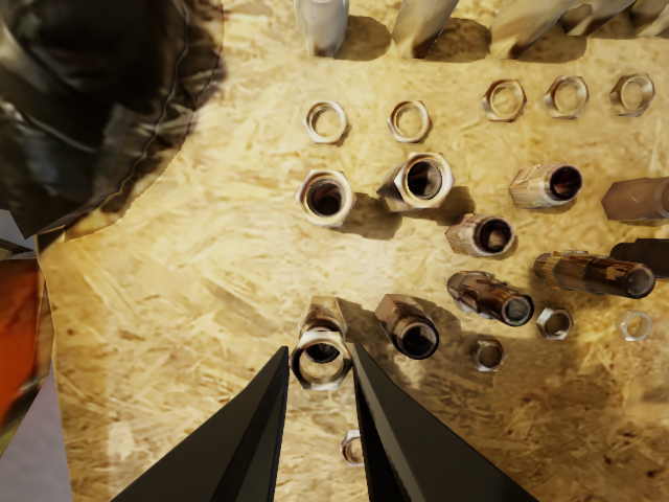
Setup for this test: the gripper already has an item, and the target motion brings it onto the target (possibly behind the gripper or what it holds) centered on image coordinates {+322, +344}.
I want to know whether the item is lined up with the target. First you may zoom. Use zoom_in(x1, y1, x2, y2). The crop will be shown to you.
zoom_in(250, 290, 370, 410)
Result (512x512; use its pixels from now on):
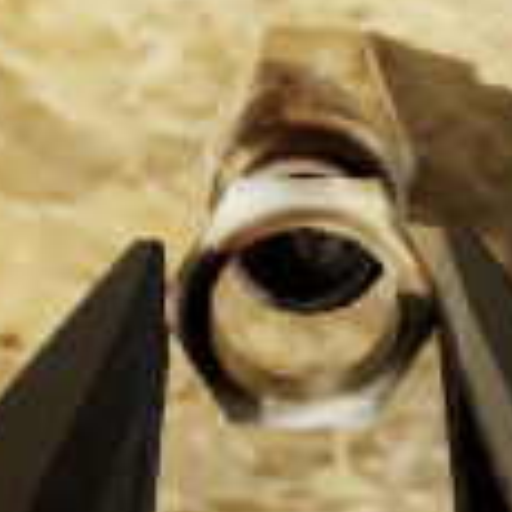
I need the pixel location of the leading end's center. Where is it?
x=304, y=292
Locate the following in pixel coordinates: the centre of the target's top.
x=308, y=232
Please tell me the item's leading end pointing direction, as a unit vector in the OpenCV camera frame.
[-0.05, -0.14, 0.99]
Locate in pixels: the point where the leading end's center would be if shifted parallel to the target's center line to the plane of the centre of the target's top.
x=306, y=219
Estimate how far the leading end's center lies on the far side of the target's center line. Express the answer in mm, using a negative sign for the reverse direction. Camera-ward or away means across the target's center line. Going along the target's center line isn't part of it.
-1.6
